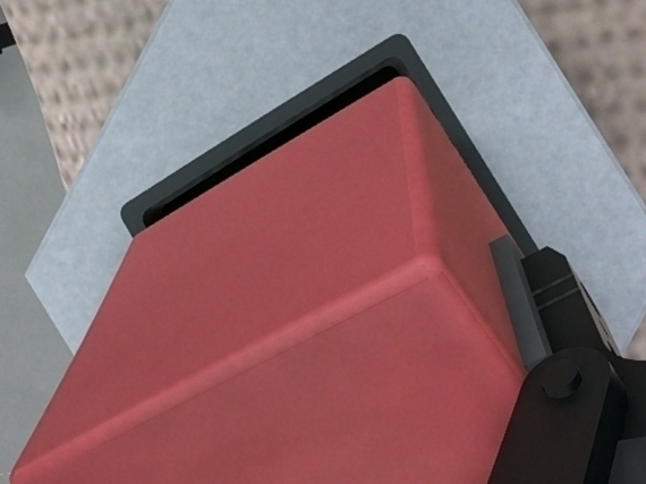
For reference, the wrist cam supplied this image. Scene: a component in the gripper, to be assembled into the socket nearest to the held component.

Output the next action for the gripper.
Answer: Tilt the component's rear end 24° toward the top of the picture, pivoting on its leading end. Then slide it straight in.
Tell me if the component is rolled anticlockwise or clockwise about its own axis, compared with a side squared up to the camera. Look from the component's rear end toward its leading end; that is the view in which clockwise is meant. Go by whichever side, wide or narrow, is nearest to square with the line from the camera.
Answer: anticlockwise
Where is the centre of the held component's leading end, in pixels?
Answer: (350, 281)
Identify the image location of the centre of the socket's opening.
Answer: (346, 265)
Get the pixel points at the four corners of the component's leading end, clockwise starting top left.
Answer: (126, 237), (405, 69), (569, 323), (306, 451)
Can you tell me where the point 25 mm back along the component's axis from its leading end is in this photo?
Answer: (349, 350)
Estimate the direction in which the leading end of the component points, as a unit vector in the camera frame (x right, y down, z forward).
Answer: [0.04, -0.41, 0.91]
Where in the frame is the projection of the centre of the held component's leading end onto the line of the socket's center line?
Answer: (346, 278)
